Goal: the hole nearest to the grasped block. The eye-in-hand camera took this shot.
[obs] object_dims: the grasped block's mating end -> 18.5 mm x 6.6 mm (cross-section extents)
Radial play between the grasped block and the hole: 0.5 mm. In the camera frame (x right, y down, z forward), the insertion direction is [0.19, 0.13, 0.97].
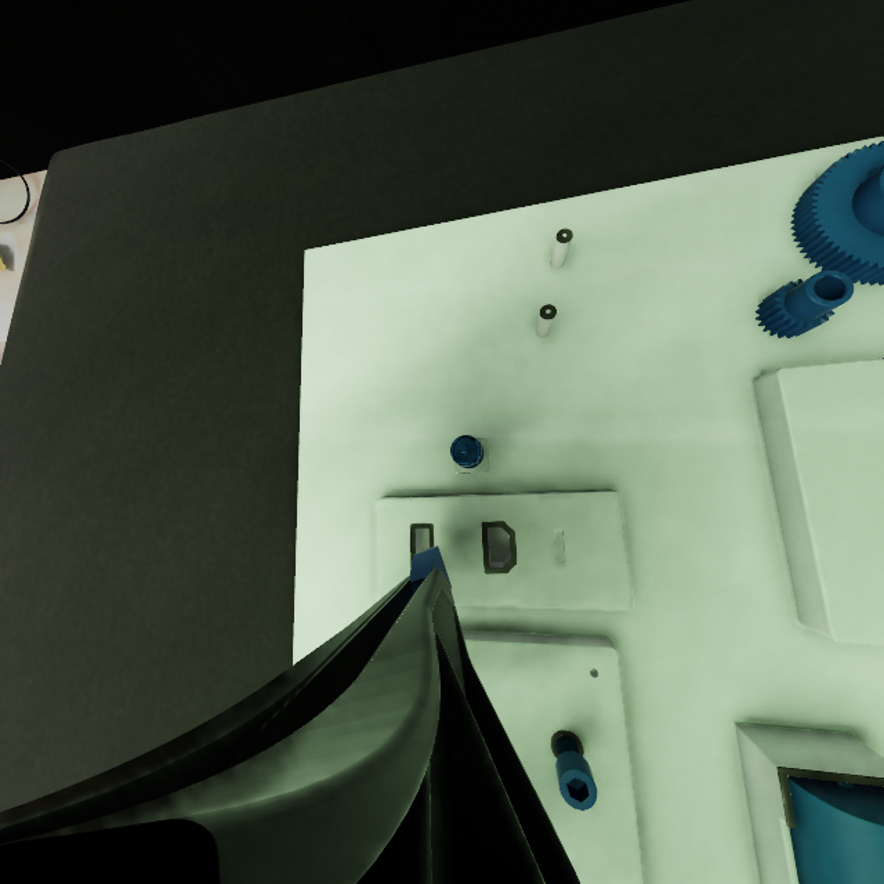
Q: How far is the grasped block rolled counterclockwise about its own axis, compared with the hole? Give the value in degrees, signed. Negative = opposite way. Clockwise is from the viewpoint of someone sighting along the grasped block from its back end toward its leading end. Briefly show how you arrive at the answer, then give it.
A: Across its leading end, its midline runs from [431, 547] to [444, 589]
Matched to the hole, that would run from [436, 546] to [438, 589]
So it's rolled about 17° counterclockwise
Answer: +17
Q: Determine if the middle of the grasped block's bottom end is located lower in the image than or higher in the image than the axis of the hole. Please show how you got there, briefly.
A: Leading end at [437, 568], hole at [422, 548]
Gap along the axis ≈ 11.8 mm
Pushed straight in, it lands at [442, 561]
Its miss has a component of 11.9 px down in the image
Scale that way ≈ 2.14 px/mm
Offset = 11.9 / 2.14 = 5.6 mm
Answer: lower
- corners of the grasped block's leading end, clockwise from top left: [424, 549], [438, 545], [451, 587], [437, 591]
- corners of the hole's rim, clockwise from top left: [414, 528], [429, 528], [430, 569], [415, 569]
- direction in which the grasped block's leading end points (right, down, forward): [0.19, 0.07, 0.98]
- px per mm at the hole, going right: 2.0
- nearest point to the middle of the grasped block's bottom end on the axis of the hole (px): [415, 554]
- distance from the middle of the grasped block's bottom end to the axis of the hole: 11.6 mm
